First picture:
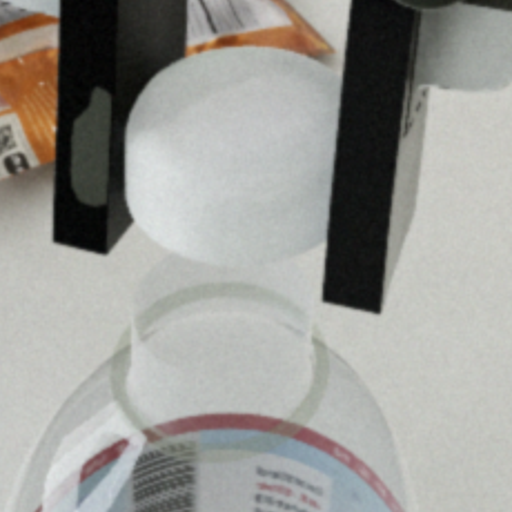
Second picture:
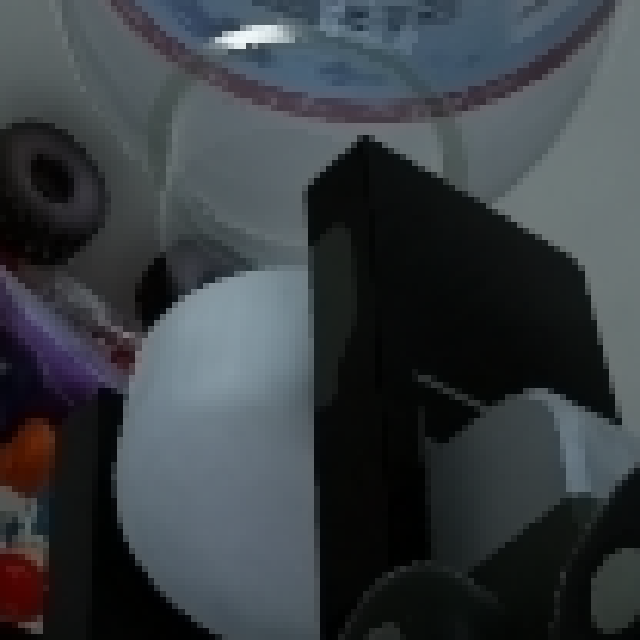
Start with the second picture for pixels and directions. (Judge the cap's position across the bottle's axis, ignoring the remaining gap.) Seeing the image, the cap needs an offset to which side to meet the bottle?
The left
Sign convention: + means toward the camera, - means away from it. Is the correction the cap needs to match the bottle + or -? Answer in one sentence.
The correction is +.
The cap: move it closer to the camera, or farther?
Closer
